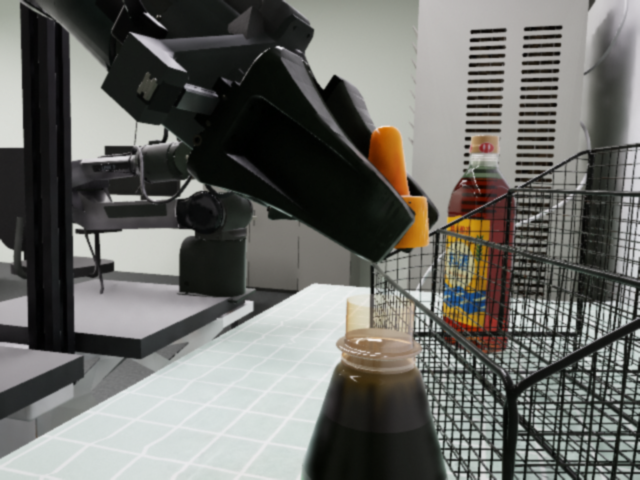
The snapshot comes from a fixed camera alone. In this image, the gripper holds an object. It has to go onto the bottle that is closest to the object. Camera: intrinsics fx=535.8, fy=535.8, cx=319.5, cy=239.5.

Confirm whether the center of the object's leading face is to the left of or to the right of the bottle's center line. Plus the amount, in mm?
right, 1.6 mm

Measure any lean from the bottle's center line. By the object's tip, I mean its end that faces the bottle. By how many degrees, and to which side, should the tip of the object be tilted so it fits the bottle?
3° to the left

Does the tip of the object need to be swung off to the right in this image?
No.

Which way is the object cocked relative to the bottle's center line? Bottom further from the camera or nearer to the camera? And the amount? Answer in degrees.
nearer, 1 degree

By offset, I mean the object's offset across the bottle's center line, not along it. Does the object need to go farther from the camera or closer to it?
Closer to the camera, by 5.1 mm.

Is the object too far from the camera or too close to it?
Too far from the camera, by 5.1 mm.

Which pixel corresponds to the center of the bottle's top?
(379, 337)

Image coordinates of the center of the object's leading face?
(386, 245)

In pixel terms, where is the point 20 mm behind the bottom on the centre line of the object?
(386, 192)

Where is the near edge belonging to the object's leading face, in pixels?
(386, 248)

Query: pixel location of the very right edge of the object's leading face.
(429, 245)

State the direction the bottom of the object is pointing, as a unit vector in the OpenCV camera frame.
[0.01, 1.00, 0.06]

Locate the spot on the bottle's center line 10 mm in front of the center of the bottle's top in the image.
(380, 310)

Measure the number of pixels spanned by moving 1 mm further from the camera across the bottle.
0.7

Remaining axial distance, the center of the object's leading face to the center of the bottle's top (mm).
34.2 mm

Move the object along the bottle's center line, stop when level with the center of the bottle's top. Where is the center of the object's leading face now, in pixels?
(383, 333)

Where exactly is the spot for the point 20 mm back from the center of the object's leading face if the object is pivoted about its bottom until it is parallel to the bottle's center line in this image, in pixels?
(388, 192)

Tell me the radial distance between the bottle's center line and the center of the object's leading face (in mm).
5.4 mm
